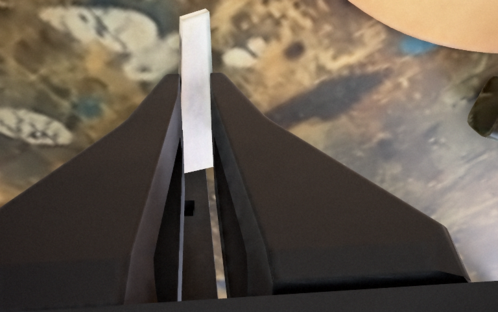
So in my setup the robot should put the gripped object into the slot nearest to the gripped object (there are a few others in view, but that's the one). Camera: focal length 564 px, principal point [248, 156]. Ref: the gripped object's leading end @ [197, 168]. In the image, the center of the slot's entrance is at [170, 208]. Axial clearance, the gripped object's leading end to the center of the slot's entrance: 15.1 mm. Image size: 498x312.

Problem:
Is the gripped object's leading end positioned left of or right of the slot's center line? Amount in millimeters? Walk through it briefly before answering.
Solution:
Leading end at [197, 168], slot at [170, 208]
Gap along the axis ≈ 15.1 mm
Pushed straight in, it lands at [193, 210]
Its miss has a component of 22.9 px right
Scale that way ≈ 3.92 px/mm
Offset = 22.9 / 3.92 = 5.8 mm
=> 5.8 mm right
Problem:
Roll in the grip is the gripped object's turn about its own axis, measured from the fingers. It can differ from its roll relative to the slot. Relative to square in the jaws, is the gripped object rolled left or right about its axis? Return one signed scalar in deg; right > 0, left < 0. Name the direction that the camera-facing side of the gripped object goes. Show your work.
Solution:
Across its leading end, its midline runs from [178, 171] to [215, 164]
Square in the fingers, that would run from [177, 168] to [216, 167]
So it's rolled about 17° right
=> 17
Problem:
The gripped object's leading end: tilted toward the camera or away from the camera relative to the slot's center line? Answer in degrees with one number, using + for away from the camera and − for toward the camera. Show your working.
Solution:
Leading end at [197, 168]
30 mm back along its center line: [194, 47]
If it were straight, that would be at [205, 62]
The difference has a component of 17.5 px away from the camera
At about 2.64 px/mm, that's 17.5 / 2.64 = 6.6 mm
Its tail end leans asin(6.6 / 30) = 13° that way, so its leading end points toward the camera
=> -13
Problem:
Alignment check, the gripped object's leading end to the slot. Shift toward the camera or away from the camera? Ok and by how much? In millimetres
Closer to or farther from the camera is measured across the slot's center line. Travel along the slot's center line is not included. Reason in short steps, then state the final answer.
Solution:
Leading end at [197, 168], slot at [170, 208]
Gap along the axis ≈ 15.1 mm
Pushed straight in, it lands at [193, 210]
Its miss has a component of 0.8 px toward the camera
Scale that way ≈ 2.93 px/mm
Offset = 0.8 / 2.93 = 0.3 mm
=> 0.3 mm away
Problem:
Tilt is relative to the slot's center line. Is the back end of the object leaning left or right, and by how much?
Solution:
Left, 5°
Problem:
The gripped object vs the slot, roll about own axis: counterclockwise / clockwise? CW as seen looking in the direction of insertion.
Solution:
Counterclockwise
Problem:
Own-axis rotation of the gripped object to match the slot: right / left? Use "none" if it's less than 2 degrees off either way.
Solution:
Left
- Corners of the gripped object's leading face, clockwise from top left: [177, 169], [213, 162], [217, 167], [179, 174]
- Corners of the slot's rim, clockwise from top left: [146, 200], [194, 200], [195, 216], [146, 216]
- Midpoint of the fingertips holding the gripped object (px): [195, 97]
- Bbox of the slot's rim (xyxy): [146, 200, 195, 216]
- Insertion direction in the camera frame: [-0.12, 0.73, 0.67]
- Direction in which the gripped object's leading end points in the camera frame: [-0.03, 0.87, 0.50]
